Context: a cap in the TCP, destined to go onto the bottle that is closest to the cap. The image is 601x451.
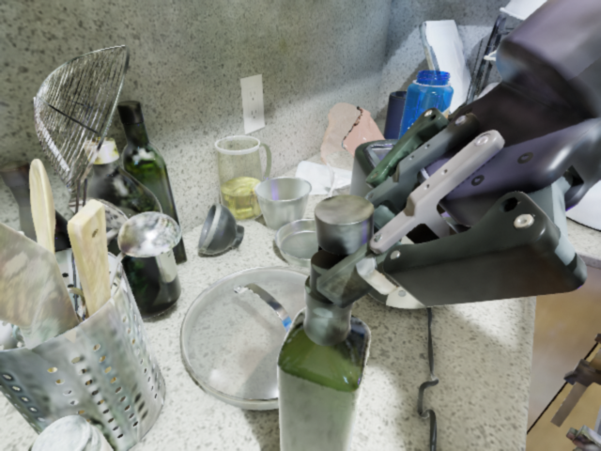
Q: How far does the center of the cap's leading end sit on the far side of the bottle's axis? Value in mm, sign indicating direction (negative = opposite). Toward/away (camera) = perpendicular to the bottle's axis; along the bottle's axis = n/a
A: +1.5

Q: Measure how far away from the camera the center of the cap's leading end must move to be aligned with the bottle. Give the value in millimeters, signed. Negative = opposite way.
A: -1.5

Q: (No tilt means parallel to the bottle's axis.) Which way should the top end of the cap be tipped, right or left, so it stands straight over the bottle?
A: It should be tipped right.

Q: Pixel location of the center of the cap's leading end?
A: (344, 238)

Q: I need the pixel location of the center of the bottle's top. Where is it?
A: (332, 261)

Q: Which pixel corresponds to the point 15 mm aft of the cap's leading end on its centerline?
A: (343, 214)

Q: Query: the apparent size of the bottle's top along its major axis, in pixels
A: 44 px

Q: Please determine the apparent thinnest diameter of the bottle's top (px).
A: 28 px

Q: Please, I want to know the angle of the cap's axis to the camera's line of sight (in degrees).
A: 55°

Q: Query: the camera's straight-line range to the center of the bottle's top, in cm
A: 18.9 cm

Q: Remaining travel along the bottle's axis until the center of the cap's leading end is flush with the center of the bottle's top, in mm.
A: 15.2 mm

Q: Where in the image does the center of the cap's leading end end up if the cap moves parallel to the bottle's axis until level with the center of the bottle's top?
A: (342, 260)
